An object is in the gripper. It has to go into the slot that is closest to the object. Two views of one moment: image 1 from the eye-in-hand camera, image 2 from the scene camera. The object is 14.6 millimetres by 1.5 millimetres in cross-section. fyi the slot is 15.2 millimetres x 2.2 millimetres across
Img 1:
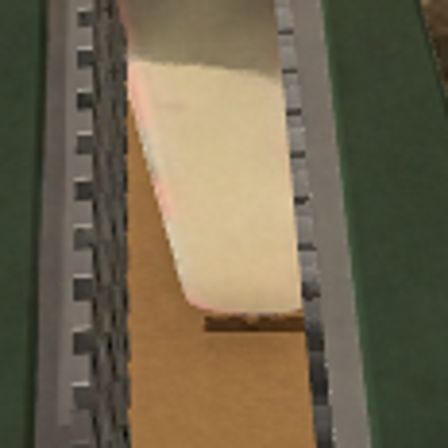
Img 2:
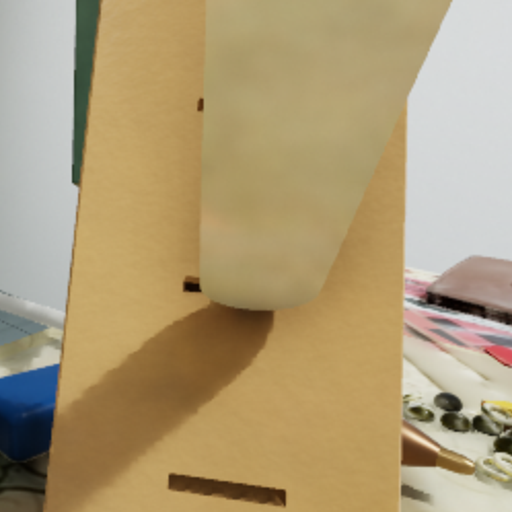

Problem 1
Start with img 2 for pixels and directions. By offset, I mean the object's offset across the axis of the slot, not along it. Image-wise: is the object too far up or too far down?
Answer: Too far down

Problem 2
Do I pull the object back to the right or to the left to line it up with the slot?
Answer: left

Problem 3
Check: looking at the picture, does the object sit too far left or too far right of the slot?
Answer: Too far right

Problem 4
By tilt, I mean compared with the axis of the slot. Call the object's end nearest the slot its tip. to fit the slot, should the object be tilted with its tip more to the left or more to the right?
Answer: left

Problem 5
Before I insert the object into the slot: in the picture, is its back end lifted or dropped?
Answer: Lifted

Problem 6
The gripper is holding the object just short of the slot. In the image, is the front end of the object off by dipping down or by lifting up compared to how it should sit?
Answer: down
